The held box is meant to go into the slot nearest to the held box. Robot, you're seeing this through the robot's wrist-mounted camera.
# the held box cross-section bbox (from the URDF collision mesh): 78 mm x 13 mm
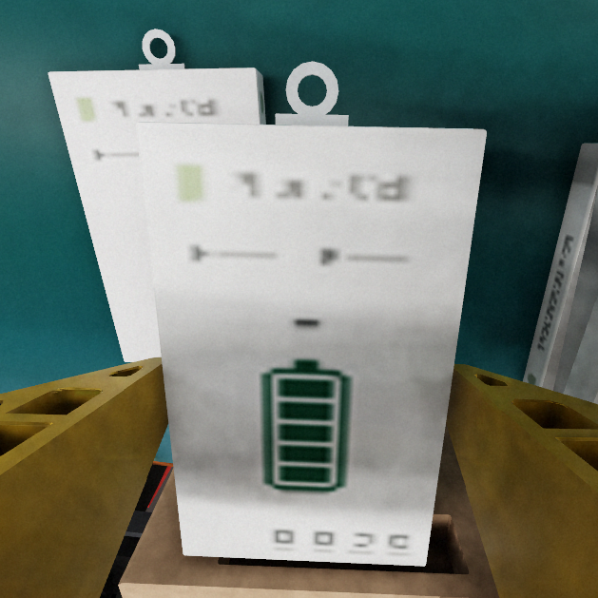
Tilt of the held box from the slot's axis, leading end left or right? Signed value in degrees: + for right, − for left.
-1
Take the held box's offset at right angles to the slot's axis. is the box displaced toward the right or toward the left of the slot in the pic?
toward the left
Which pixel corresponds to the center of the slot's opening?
[341, 538]
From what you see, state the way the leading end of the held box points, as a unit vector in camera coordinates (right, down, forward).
[-0.02, 0.97, 0.22]
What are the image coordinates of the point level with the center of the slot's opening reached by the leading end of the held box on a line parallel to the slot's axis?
[305, 539]
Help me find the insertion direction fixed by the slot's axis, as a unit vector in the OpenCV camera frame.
[0.00, 0.95, 0.30]
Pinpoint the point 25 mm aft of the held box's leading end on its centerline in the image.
[305, 479]
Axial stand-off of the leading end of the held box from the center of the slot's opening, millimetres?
1.5 mm
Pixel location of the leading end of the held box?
[305, 537]
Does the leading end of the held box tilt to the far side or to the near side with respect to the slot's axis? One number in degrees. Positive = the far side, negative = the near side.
-5
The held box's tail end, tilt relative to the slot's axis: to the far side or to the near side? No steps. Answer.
Far side
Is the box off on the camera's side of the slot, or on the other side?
the camera's side
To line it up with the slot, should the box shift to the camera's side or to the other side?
the other side
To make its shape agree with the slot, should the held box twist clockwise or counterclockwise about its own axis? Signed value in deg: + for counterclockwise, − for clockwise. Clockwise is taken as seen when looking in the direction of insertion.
0
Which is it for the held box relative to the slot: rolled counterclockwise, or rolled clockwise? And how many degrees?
0°
